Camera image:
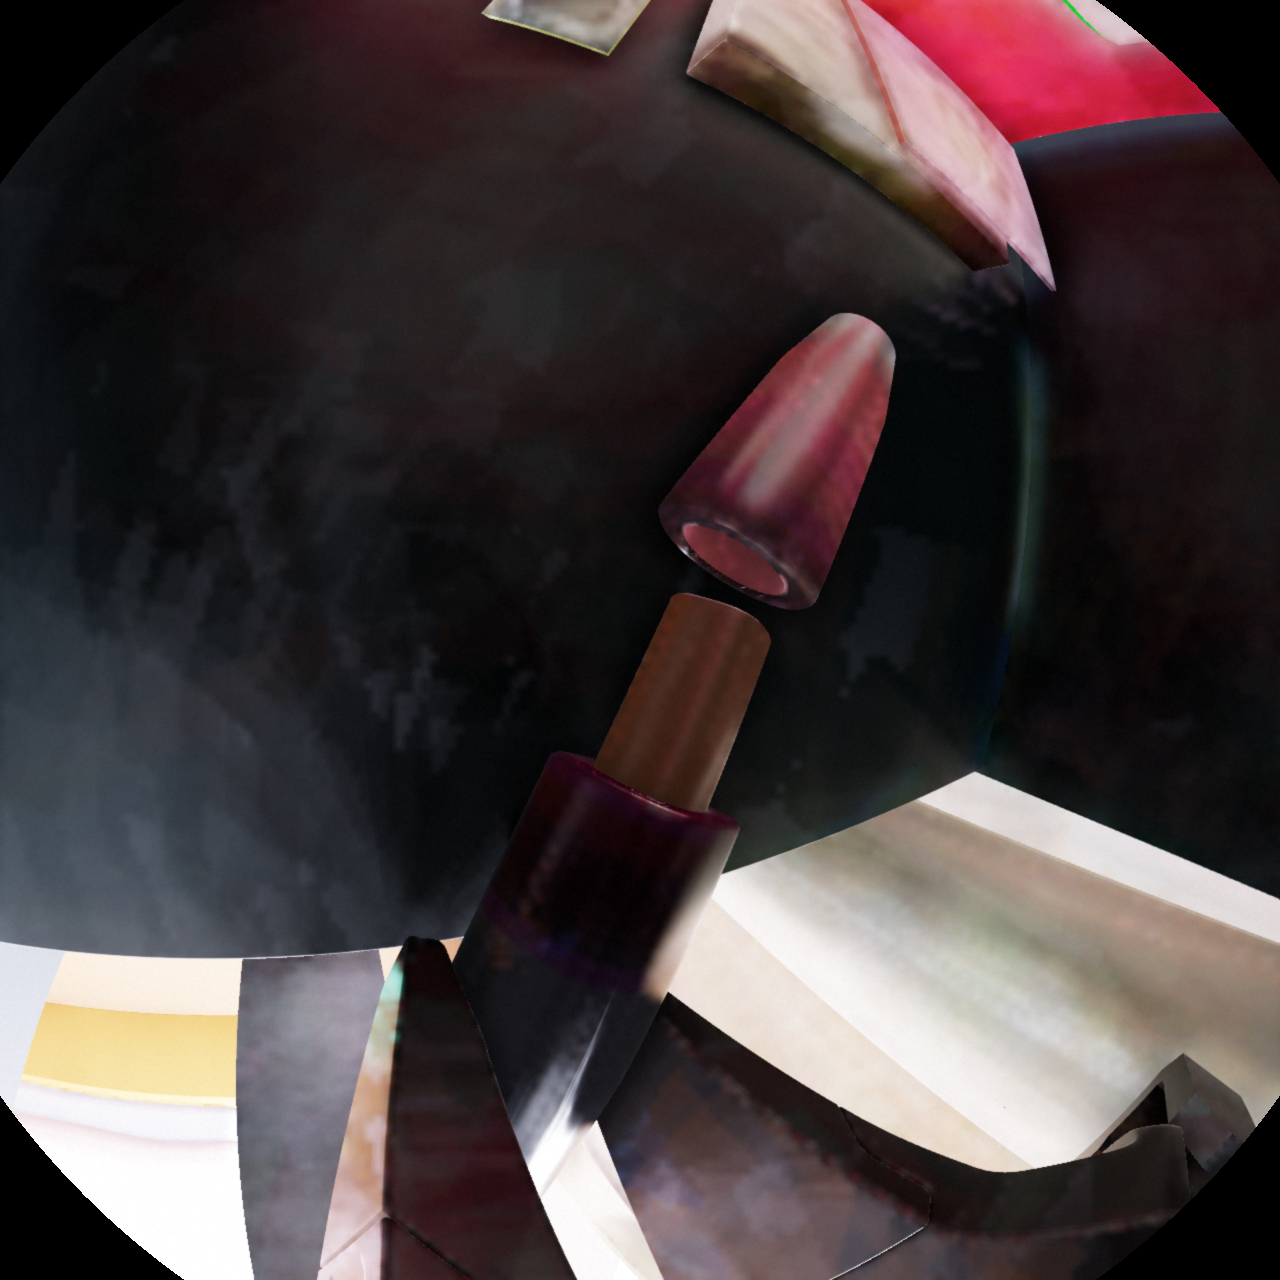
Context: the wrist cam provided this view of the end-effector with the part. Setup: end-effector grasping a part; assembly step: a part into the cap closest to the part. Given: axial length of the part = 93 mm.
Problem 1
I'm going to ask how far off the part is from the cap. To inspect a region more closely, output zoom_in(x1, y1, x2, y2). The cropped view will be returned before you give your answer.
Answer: zoom_in(410, 470, 960, 1020)
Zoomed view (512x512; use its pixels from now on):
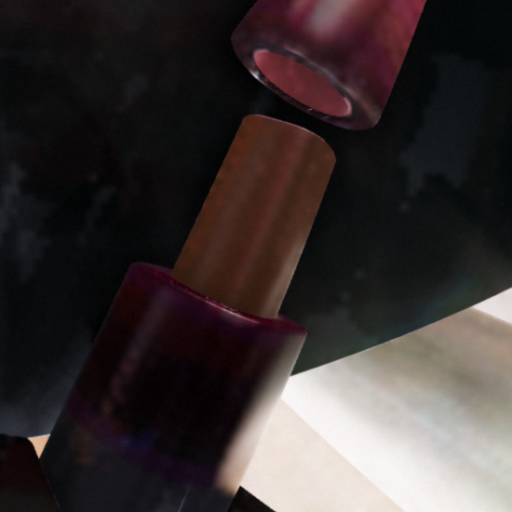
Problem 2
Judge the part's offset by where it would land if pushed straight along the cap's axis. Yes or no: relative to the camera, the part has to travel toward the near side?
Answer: Yes
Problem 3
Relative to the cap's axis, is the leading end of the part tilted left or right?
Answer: Left
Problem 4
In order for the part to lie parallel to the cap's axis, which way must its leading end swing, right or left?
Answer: Right
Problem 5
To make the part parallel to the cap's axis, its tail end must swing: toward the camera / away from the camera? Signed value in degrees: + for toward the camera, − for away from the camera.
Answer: -1
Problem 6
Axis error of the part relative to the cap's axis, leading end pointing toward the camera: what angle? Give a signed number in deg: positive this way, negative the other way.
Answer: -1
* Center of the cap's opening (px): [301, 85]
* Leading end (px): [292, 136]
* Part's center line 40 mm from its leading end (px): [151, 456]
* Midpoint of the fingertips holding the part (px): [81, 471]
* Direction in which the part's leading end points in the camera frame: [0.39, -0.91, 0.13]
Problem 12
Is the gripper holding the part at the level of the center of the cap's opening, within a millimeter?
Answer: No
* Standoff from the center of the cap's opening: 5 mm
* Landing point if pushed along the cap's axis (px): [314, 97]
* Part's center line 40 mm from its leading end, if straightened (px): [106, 428]
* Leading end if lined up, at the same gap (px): [278, 124]
